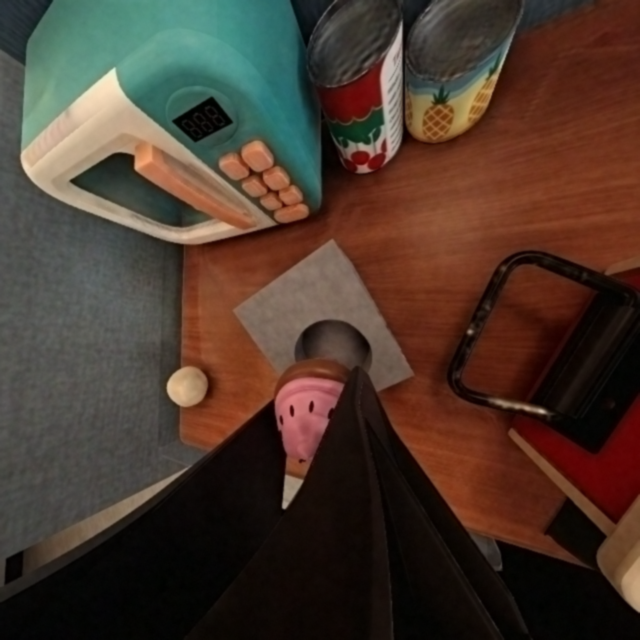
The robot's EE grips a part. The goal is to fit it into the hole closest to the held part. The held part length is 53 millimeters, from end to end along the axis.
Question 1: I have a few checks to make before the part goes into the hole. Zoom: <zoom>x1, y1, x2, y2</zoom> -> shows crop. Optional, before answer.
<zoom>200, 260, 450, 510</zoom>
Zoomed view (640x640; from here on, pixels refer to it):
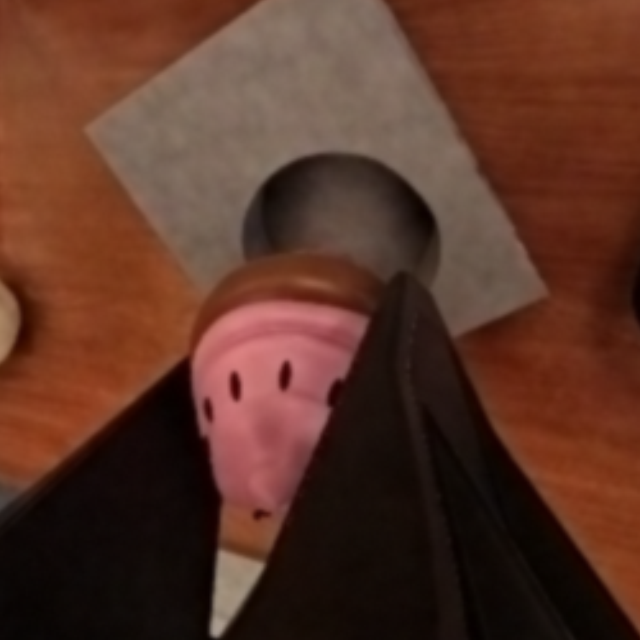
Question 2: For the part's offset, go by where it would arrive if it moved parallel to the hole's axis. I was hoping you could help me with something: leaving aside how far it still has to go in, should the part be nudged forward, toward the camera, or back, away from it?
forward
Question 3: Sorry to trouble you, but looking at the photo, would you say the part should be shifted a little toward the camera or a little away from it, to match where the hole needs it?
toward
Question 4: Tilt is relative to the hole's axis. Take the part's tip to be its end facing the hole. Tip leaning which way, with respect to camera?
Toward the camera.
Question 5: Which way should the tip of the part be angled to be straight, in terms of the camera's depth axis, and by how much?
Away from the camera, 9°
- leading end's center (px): (327,292)
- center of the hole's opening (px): (338,249)
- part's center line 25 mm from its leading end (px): (309,369)
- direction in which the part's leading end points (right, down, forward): [0.18, -0.39, 0.90]
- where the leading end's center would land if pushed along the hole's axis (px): (333,267)
